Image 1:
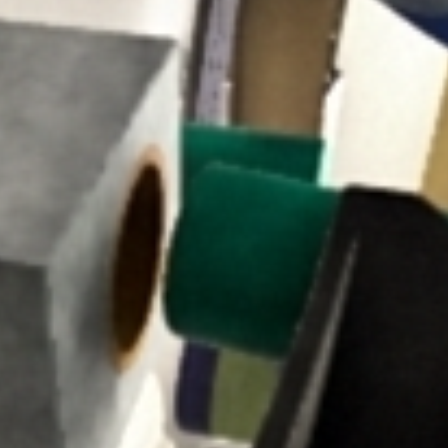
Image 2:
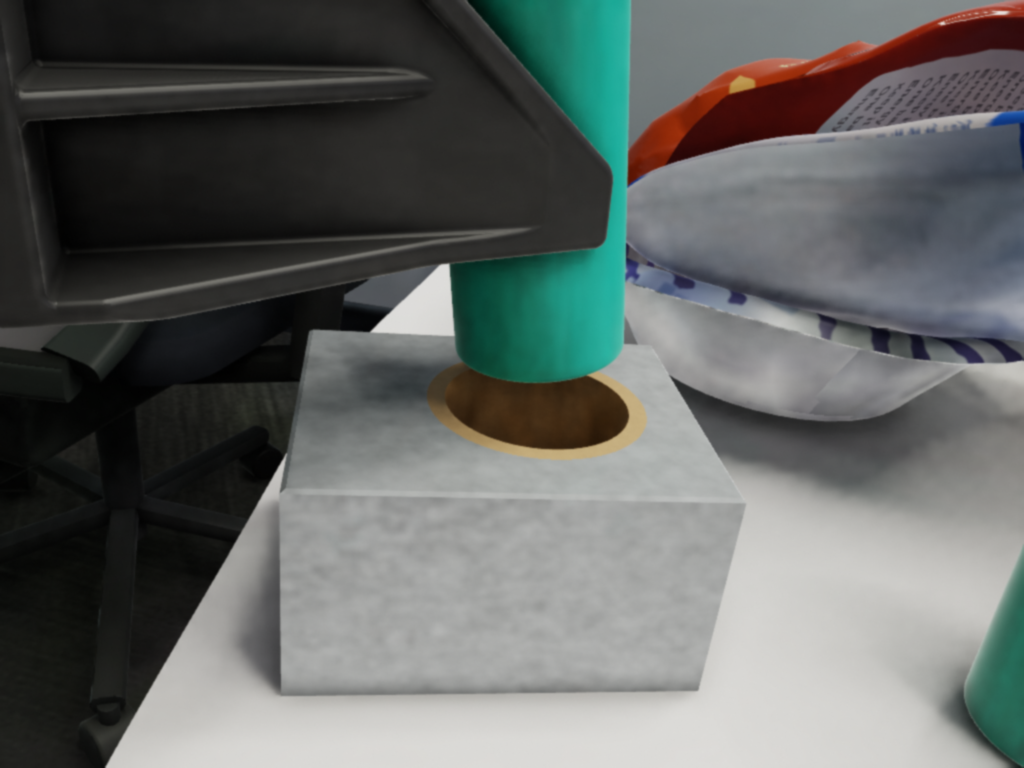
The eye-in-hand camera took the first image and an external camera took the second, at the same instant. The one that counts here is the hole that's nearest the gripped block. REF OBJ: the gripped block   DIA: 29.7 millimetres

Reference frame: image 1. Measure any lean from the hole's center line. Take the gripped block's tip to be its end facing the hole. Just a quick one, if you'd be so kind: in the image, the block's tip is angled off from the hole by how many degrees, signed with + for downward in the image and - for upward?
-5.4°

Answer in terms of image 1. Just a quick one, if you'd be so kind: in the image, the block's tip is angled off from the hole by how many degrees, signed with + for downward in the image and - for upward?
-5.4°

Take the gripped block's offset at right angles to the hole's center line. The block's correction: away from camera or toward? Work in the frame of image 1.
Away from the camera.

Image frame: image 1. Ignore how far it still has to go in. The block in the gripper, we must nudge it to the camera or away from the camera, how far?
Away from the camera, 2 mm.

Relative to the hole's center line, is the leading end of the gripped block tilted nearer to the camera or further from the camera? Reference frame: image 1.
further

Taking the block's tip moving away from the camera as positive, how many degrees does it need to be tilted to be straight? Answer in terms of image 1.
-6.3°
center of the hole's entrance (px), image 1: [140, 258]
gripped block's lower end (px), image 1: [194, 249]
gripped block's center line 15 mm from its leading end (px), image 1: [281, 269]
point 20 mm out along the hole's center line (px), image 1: [258, 275]
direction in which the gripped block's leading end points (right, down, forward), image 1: [-0.94, -0.17, 0.31]
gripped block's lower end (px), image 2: [539, 346]
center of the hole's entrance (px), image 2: [537, 402]
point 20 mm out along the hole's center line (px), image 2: [550, 297]
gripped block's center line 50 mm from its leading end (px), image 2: [531, 49]
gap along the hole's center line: 9 mm
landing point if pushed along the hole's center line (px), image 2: [533, 392]
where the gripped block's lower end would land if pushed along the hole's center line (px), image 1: [139, 241]
